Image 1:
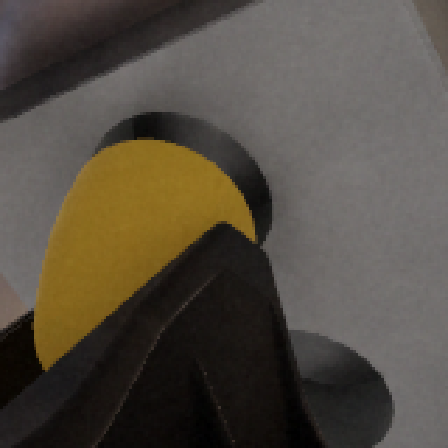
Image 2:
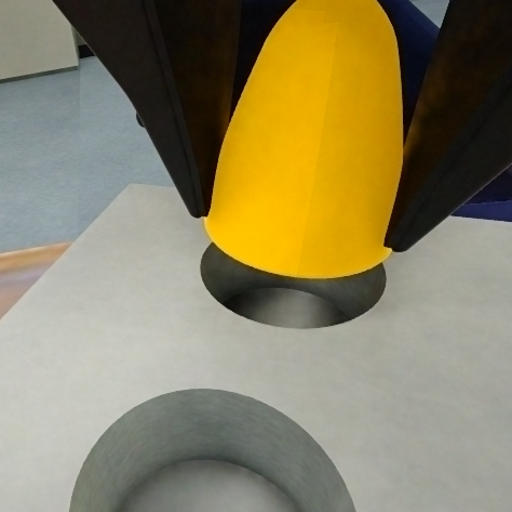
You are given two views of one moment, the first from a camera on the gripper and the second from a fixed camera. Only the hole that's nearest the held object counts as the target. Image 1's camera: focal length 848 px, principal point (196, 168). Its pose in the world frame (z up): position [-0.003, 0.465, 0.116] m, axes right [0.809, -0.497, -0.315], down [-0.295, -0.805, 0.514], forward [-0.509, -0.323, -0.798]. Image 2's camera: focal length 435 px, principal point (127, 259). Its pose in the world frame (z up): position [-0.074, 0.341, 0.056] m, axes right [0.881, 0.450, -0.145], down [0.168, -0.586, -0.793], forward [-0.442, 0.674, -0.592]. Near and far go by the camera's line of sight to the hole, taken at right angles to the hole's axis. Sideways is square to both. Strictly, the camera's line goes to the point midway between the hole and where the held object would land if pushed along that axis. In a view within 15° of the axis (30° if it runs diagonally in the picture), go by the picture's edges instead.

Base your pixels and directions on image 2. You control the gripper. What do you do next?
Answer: Tilt the held object's rear end 4° left and 3° towards the camera, pivoting on its leading end. Then guide it straight in.
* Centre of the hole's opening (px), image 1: (178, 197)
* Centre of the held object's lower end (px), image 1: (161, 225)
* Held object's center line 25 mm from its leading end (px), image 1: (105, 313)
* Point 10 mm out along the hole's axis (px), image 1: (158, 229)
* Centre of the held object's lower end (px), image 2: (293, 226)
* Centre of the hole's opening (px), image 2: (287, 265)
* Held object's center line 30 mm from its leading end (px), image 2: (326, 49)
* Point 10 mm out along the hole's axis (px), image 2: (291, 222)
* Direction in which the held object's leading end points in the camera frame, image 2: [0.07, 0.81, 0.58]
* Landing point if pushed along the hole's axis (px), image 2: (289, 265)
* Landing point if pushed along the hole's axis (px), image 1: (179, 195)
